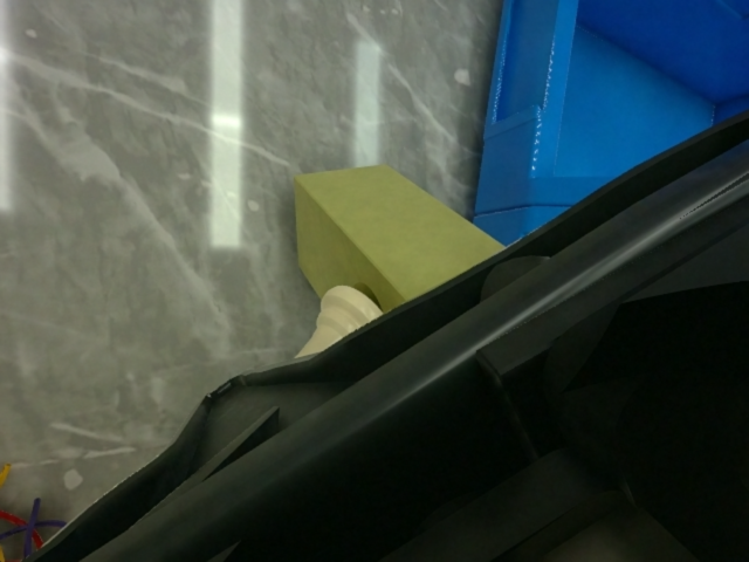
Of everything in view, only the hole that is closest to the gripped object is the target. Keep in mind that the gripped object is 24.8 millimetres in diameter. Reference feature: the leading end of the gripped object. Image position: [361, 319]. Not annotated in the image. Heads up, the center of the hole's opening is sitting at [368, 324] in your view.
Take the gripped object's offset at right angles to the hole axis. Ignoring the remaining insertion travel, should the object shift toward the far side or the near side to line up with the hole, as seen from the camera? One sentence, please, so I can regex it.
It should shift toward the far side.

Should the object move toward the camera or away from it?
away

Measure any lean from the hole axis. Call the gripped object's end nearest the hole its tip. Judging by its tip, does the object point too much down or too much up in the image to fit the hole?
up

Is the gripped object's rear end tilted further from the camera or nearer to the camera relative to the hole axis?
Nearer

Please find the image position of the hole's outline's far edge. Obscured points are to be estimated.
[354, 328]

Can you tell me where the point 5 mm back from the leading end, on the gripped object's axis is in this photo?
[350, 330]

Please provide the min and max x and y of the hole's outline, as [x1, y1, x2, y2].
[350, 282, 389, 366]

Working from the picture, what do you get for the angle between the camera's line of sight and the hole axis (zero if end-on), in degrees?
68 degrees

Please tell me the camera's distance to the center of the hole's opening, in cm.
13.4 cm

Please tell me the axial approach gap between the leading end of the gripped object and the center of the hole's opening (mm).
6.4 mm

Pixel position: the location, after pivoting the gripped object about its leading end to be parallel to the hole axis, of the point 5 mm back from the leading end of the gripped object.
[345, 324]

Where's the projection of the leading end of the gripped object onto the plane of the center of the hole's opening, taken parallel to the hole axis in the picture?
[381, 313]

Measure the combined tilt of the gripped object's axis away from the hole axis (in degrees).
25 degrees

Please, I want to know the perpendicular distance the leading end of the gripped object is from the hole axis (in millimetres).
12.3 mm
